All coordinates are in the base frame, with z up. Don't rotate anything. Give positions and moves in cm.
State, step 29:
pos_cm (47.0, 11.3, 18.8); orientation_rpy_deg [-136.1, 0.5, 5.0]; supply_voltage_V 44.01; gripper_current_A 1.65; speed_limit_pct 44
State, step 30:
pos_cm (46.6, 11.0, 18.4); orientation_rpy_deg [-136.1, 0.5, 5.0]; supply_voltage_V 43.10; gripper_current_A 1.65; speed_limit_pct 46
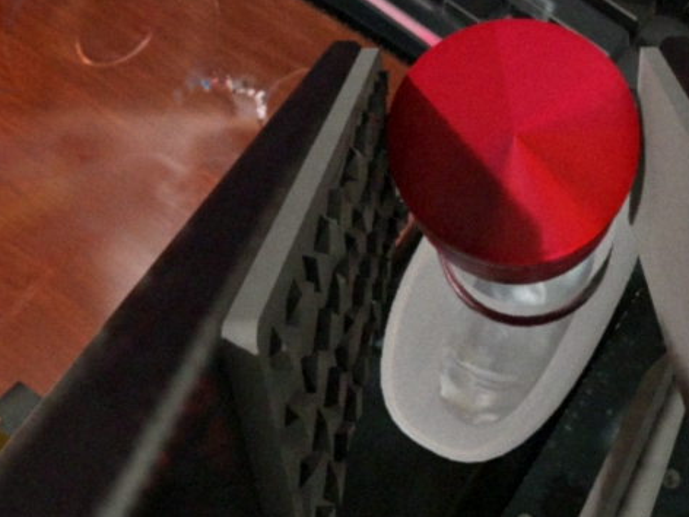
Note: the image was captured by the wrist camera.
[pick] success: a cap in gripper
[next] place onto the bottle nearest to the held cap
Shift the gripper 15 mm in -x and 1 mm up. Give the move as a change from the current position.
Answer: (-1.5, 0.0, 0.1)
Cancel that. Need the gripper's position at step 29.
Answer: (47.0, 11.3, 18.8)
